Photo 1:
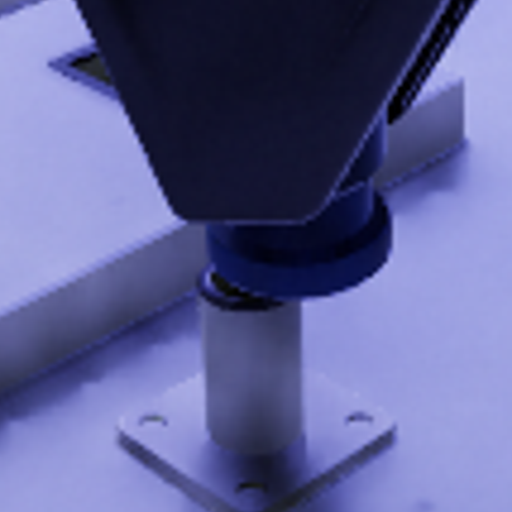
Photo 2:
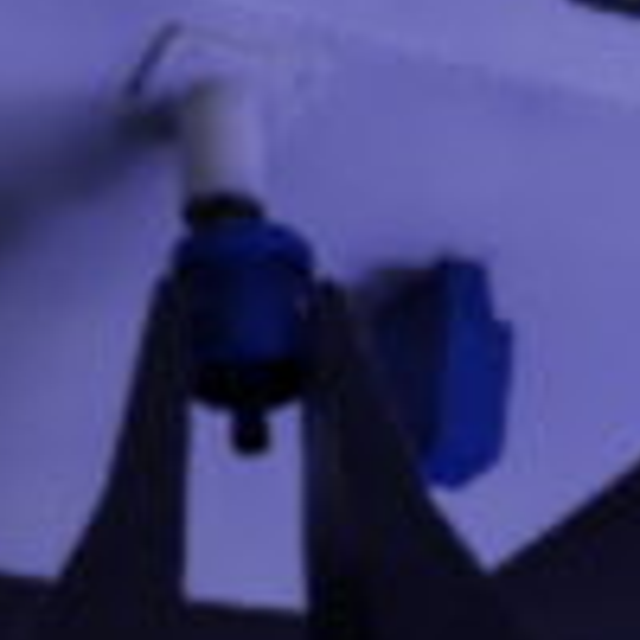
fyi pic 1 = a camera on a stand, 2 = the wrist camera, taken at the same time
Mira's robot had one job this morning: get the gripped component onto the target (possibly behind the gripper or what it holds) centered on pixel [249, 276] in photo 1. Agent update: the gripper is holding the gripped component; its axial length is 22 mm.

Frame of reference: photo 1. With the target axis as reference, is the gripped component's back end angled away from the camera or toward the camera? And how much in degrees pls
toward, 1 degree

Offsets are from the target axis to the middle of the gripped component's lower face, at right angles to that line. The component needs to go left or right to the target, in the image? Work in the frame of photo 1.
Left

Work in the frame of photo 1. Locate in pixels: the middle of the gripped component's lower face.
(300, 250)

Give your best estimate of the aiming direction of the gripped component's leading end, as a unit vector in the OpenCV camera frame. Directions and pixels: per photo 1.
[0.07, 0.91, 0.42]

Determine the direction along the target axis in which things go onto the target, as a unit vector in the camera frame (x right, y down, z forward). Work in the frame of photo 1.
[0.06, 0.91, 0.41]

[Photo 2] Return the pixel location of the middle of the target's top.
(222, 218)

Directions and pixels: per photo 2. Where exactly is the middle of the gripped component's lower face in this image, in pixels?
(241, 255)

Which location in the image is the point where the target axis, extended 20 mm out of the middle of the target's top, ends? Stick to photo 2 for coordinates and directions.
(229, 393)

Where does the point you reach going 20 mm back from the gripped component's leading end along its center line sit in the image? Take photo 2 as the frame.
(247, 430)

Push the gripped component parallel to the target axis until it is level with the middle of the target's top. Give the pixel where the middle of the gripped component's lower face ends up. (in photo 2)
(240, 237)

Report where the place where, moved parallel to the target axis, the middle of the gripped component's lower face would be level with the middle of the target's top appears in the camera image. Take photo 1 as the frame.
(300, 273)

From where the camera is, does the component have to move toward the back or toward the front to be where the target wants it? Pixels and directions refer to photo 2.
front

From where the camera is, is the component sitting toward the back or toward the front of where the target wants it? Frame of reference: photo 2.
back
